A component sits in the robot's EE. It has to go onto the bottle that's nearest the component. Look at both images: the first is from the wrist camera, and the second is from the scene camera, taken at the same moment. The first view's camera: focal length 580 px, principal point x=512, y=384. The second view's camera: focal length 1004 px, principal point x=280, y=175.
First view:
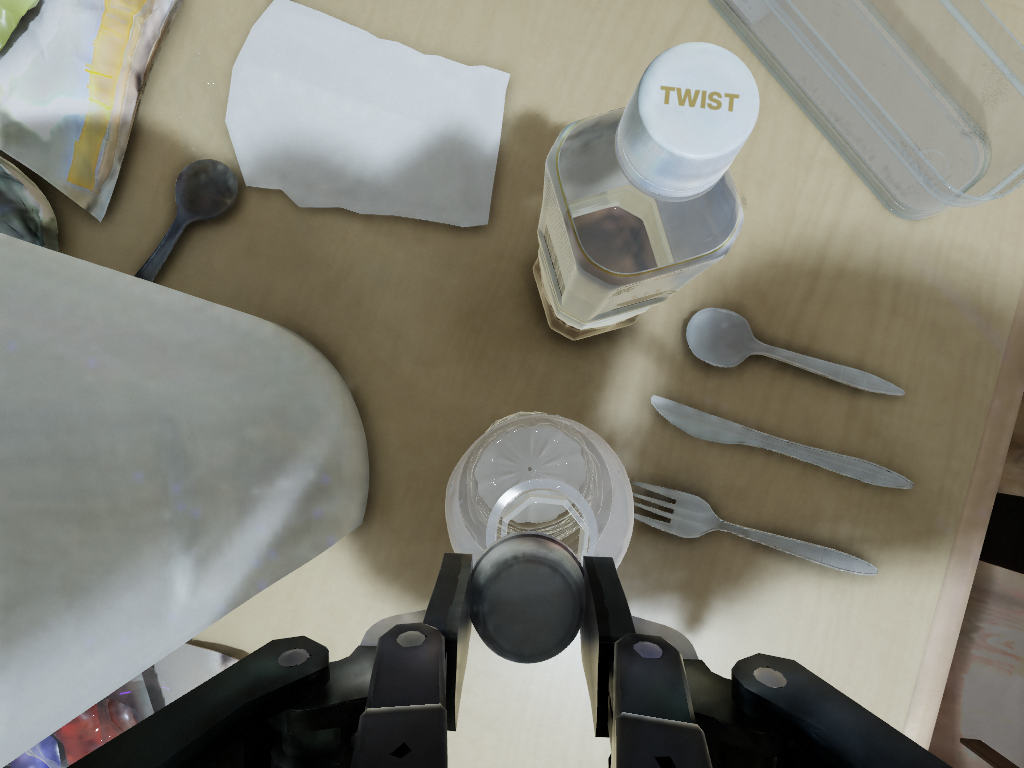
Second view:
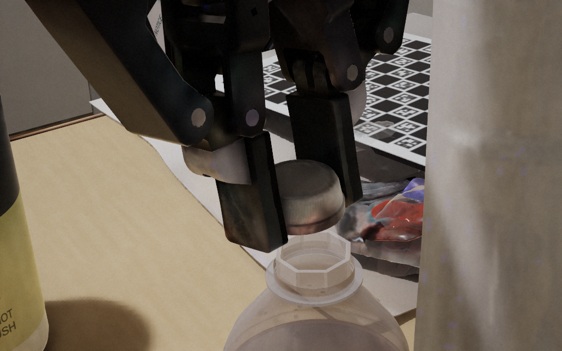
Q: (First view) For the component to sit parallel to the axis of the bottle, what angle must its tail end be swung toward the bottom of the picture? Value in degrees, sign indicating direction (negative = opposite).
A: -1

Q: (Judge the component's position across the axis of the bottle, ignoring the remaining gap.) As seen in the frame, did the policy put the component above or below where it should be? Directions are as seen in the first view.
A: Below

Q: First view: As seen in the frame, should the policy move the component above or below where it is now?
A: Above
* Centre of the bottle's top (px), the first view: x=544, y=542
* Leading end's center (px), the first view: x=527, y=591
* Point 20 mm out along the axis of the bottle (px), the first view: x=548, y=561
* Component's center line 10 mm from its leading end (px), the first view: x=528, y=606
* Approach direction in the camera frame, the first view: [0.00, 0.05, 1.00]
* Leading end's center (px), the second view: x=298, y=209
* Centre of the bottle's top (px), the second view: x=313, y=250
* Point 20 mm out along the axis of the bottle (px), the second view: x=311, y=195
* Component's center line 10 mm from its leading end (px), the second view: x=297, y=182
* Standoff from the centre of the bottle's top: 9 mm
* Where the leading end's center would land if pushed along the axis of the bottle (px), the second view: x=299, y=232
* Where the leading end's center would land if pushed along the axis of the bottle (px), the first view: x=526, y=581
